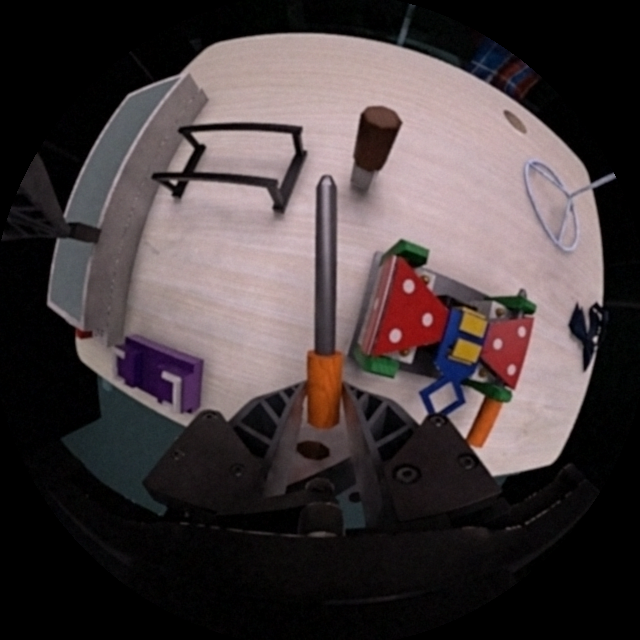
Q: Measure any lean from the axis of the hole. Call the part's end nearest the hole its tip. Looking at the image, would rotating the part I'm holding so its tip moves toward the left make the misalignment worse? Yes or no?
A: No
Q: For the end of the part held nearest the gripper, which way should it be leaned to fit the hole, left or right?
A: right
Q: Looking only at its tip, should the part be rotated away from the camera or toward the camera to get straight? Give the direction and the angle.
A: Toward the camera, 7°
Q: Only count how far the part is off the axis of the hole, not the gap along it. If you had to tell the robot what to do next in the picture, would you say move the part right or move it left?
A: I'd say move it left.
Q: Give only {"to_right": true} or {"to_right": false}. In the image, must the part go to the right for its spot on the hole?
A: {"to_right": false}
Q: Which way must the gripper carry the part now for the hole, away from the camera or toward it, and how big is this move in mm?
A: Toward the camera, 2.7 mm.
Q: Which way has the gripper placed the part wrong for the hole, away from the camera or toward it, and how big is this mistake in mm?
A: Away from the camera, 2.7 mm.
